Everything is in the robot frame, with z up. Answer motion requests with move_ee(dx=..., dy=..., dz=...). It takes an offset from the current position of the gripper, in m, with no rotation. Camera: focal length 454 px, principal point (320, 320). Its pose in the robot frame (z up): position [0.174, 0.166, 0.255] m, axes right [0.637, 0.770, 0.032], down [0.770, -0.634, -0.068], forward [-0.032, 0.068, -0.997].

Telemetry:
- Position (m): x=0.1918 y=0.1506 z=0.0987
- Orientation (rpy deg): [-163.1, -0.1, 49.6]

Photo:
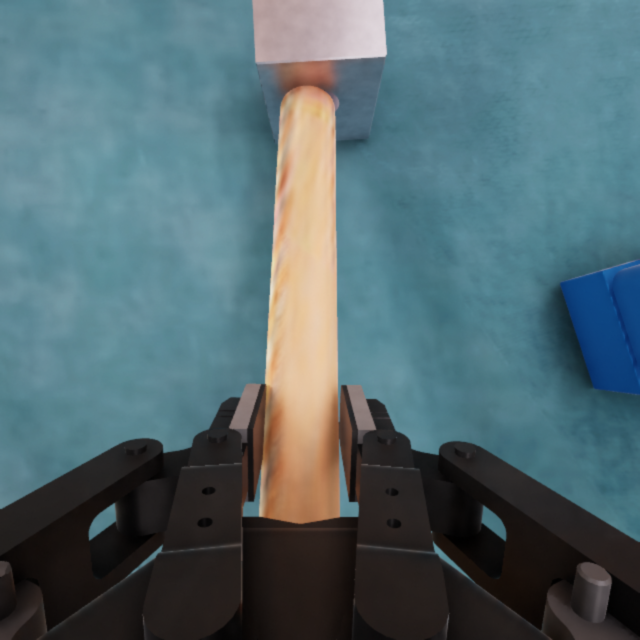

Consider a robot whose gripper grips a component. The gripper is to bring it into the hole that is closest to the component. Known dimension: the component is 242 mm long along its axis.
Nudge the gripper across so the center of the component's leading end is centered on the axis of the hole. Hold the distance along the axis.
move_ee(dx=0.0011, dy=0.0015, dz=-0.0057)

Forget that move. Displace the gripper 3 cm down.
move_ee(dx=0.0000, dy=0.0000, dz=-0.0300)
